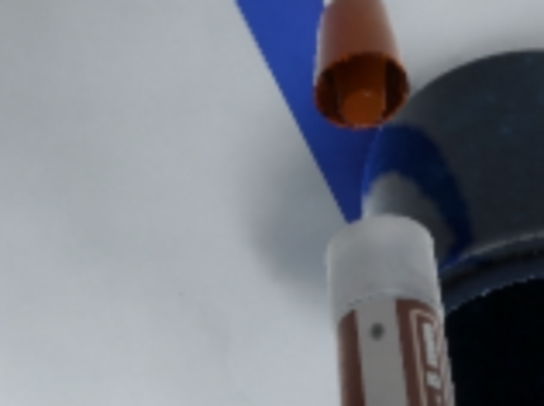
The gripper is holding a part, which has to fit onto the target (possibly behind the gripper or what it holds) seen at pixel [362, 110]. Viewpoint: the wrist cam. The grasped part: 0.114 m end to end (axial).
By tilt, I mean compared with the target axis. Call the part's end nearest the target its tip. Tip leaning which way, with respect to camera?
Toward the camera.
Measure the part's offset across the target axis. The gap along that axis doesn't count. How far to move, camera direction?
4.8 mm away from the camera.
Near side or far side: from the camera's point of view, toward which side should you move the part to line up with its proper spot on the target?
Far side
